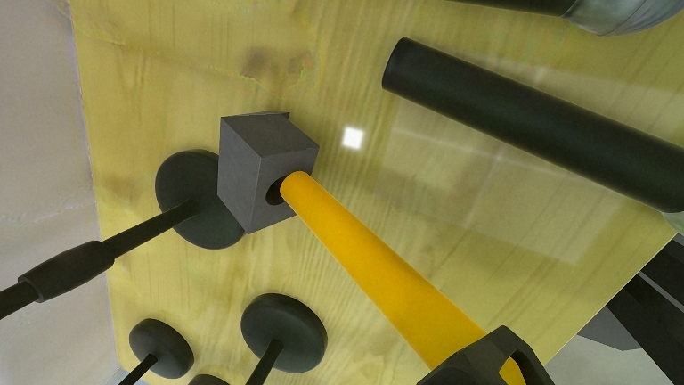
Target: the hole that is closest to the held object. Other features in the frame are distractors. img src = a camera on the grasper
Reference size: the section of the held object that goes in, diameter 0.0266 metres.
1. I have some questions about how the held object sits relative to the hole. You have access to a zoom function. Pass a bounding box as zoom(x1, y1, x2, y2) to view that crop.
zoom(250, 130, 440, 320)
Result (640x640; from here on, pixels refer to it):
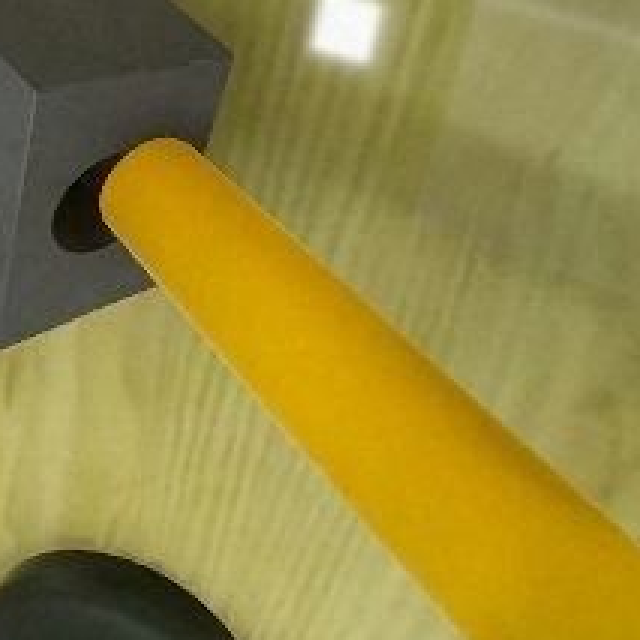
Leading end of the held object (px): (143, 179)
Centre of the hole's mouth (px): (109, 203)
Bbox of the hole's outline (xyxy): [51, 150, 161, 254]
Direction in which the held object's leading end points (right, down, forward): [-0.67, -0.61, 0.43]
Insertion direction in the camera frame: [-0.68, -0.60, 0.42]
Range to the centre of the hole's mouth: 18.9 cm
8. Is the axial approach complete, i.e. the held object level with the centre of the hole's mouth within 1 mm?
Yes
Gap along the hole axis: 0.001 m
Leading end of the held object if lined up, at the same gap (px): (111, 205)
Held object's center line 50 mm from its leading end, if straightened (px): (300, 333)
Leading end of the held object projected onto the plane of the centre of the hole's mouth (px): (141, 177)
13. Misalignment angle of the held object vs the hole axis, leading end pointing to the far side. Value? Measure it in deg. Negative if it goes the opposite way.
1
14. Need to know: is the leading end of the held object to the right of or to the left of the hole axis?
Right
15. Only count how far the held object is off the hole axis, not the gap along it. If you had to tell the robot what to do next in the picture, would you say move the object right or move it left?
I'd say move it left.
